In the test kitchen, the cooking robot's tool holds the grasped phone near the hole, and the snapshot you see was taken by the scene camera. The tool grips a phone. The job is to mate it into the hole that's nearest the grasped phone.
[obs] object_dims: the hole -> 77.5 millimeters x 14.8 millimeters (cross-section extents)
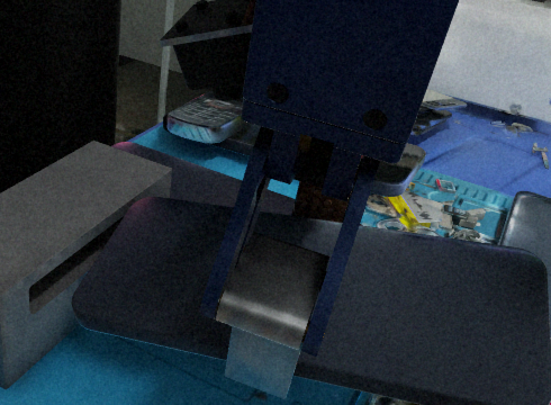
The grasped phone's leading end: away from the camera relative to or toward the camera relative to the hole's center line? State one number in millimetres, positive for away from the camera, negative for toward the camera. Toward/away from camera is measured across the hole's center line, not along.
-1
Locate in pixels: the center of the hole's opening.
(90, 254)
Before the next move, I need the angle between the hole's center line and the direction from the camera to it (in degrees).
61°
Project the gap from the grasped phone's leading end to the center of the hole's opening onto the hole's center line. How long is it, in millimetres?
7 mm
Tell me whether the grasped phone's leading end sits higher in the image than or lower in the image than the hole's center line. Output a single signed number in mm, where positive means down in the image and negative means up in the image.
-3
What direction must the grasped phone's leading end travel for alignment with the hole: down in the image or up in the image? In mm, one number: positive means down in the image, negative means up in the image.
+3
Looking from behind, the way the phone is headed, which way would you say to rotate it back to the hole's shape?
Clockwise.
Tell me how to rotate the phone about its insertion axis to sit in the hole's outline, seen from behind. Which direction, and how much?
Clockwise, 12 degrees
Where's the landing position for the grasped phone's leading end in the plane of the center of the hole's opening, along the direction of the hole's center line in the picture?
(91, 248)
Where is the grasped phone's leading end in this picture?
(105, 254)
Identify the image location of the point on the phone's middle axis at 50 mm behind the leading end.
(217, 274)
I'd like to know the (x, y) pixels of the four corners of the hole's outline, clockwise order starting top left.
(28, 287), (141, 202), (139, 228), (30, 317)
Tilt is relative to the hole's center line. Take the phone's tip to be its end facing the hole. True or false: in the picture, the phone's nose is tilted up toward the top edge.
False
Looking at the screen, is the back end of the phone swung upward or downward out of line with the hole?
upward
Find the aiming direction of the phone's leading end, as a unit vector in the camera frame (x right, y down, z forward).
[-0.93, -0.13, 0.34]
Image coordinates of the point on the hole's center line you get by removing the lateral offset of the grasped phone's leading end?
(104, 260)
